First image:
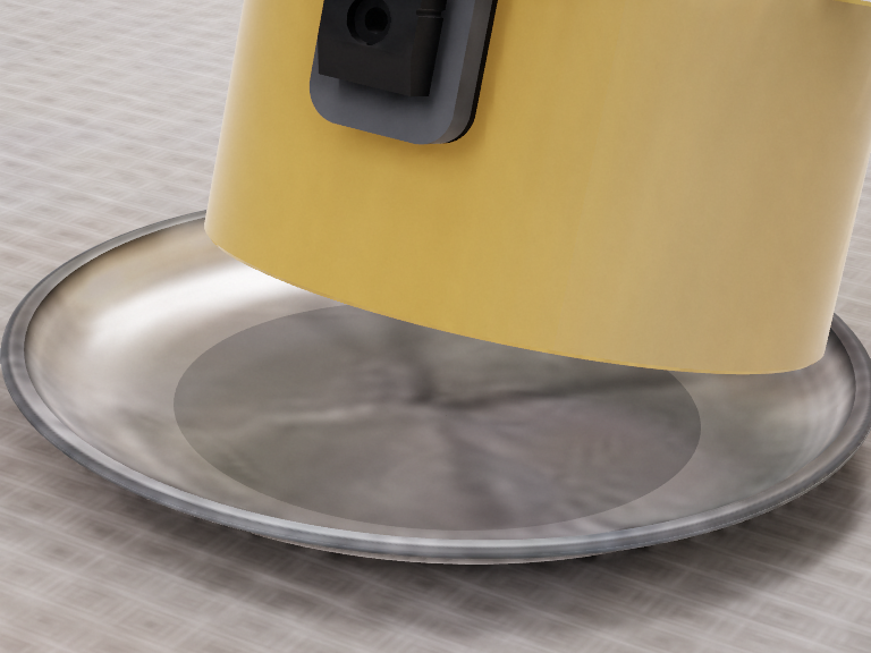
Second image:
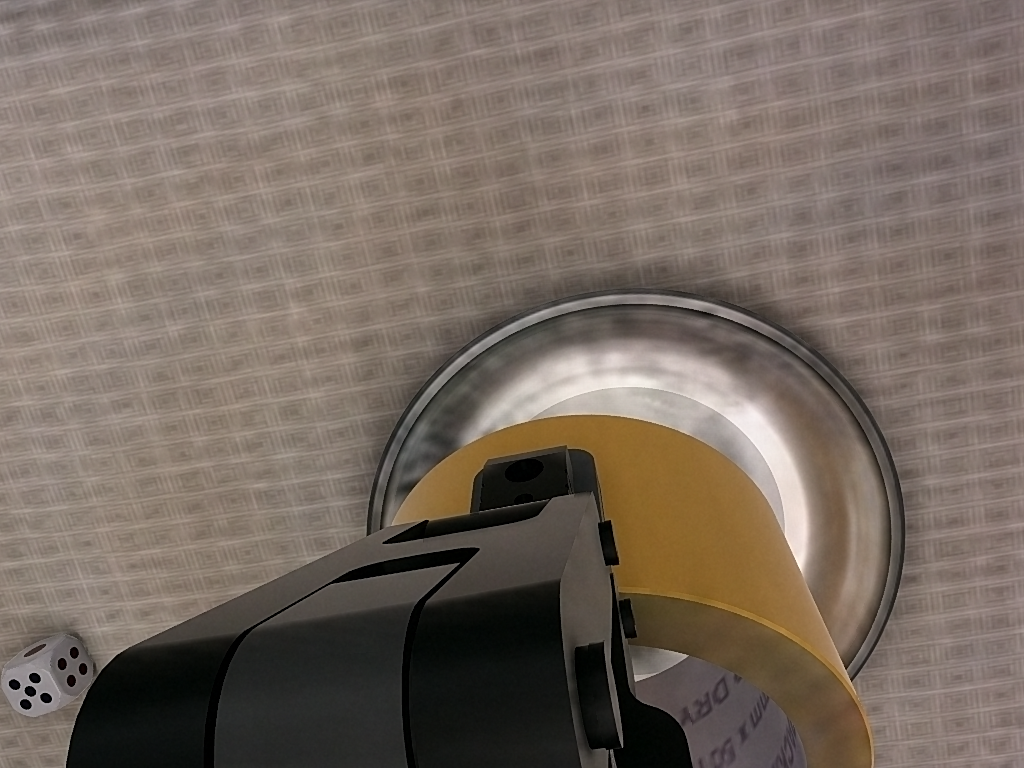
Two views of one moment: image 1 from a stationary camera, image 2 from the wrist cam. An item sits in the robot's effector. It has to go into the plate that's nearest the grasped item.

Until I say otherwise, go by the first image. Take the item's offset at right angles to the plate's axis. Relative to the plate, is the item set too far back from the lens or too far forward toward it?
Too far forward toward the lens, 7 mm.

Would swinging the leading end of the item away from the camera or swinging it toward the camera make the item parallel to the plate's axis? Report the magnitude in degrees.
Away, 12°

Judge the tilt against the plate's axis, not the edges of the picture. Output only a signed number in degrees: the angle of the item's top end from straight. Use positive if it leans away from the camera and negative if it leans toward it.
12

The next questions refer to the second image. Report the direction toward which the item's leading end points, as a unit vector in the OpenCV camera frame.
[0.03, -0.47, 0.88]

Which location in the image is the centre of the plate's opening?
[630, 556]

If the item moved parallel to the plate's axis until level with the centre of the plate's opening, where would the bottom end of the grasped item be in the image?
[580, 560]

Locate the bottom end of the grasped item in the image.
[581, 584]

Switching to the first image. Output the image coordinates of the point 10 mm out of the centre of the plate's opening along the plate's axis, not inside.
[444, 281]

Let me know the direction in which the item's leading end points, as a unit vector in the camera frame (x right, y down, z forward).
[-0.19, 0.96, 0.19]

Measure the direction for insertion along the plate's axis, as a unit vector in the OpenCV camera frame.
[-0.05, 0.92, 0.40]

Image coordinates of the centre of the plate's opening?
[441, 339]

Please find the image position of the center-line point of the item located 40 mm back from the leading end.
[565, 31]

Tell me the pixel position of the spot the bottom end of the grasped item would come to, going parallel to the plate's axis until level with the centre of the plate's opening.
[508, 361]

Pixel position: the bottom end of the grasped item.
[513, 285]

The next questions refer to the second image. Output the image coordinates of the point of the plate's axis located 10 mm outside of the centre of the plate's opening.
[634, 574]

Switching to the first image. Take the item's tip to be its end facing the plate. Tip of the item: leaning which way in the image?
Left

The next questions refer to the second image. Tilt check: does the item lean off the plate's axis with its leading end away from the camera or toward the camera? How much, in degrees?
Toward, 15°

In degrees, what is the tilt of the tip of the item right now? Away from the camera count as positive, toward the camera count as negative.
-15°
